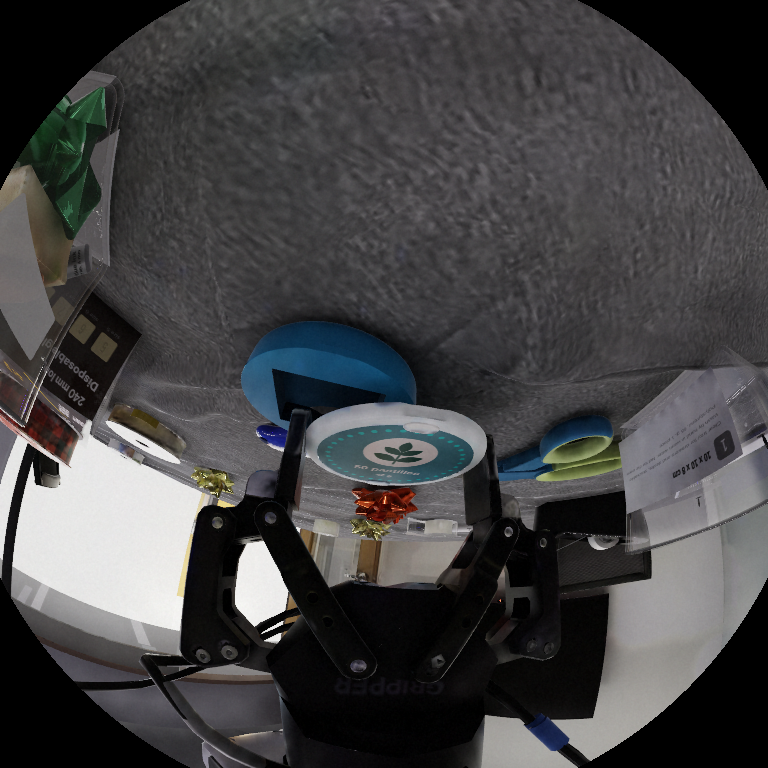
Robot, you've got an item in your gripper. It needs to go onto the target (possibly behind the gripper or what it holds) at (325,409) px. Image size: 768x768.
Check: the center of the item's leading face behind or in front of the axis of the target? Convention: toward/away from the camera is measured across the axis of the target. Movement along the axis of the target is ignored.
behind
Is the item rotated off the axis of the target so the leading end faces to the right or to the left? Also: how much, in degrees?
4° left
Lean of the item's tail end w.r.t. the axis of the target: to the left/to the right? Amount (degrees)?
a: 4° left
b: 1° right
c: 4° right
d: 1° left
c
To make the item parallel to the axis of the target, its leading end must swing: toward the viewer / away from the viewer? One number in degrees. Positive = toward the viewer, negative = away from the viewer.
1
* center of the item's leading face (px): [395, 449]
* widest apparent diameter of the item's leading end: 181 px
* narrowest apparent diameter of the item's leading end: 76 px
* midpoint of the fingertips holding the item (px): [396, 417]
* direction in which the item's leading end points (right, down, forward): [0.04, -0.81, 0.59]
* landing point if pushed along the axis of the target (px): [397, 427]
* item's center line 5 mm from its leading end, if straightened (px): [394, 460]
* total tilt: 4°
